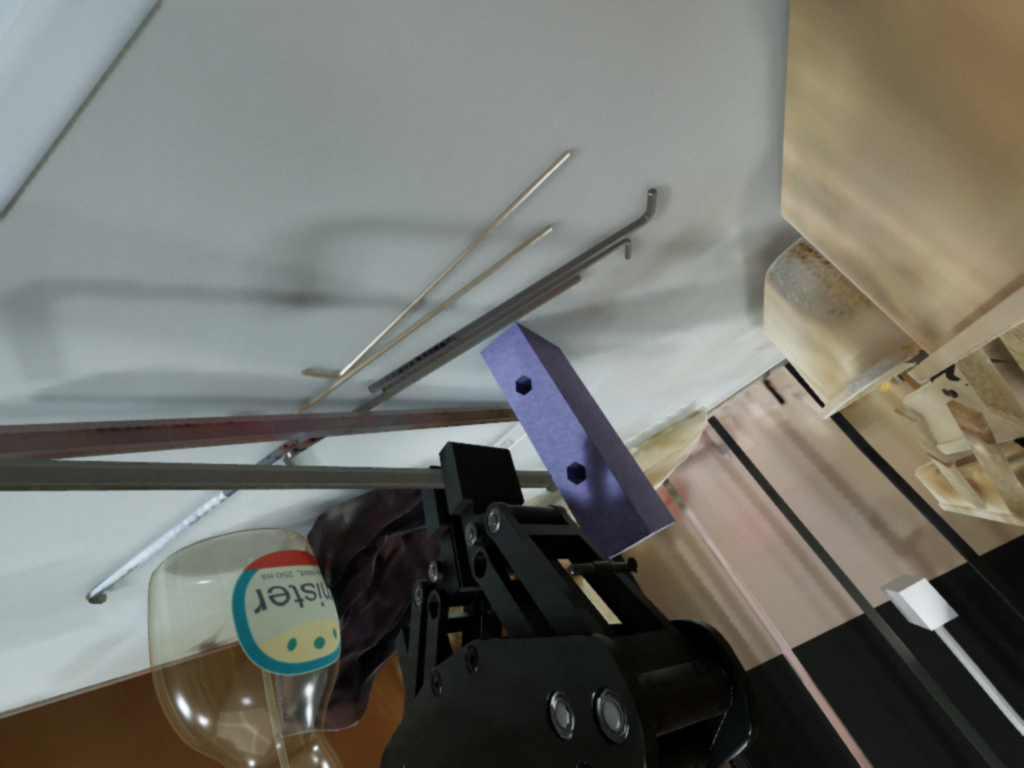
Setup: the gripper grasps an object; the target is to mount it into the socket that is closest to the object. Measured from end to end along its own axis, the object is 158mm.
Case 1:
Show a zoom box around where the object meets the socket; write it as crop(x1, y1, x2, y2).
crop(500, 430, 600, 530)
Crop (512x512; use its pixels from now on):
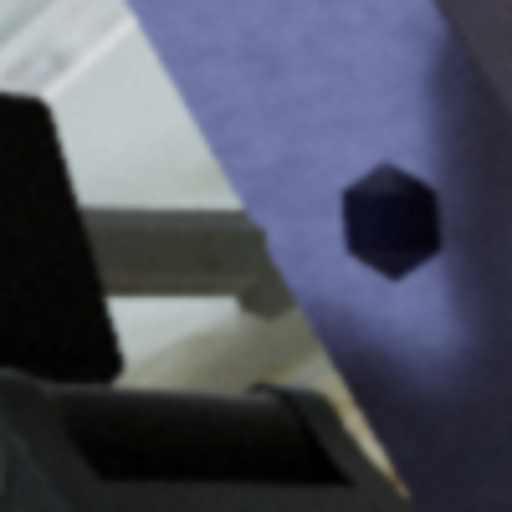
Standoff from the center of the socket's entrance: 25.1 mm
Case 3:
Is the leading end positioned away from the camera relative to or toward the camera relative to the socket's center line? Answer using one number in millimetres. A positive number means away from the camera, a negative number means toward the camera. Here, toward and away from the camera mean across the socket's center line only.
-0.3
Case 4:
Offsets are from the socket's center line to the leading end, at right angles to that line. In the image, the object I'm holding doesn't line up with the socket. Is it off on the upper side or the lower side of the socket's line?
lower
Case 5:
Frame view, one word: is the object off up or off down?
down
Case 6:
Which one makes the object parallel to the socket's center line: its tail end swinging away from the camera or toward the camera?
Toward
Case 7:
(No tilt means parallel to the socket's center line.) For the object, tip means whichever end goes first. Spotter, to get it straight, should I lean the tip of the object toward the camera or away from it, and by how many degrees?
Away from the camera, 24°
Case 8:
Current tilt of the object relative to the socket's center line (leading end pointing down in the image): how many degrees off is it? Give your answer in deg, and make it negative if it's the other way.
1
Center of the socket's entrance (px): (390, 221)
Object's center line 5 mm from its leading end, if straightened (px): (211, 253)
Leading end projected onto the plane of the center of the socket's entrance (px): (395, 250)
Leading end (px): (246, 253)
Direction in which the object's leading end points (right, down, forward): [0.80, 0.13, 0.58]
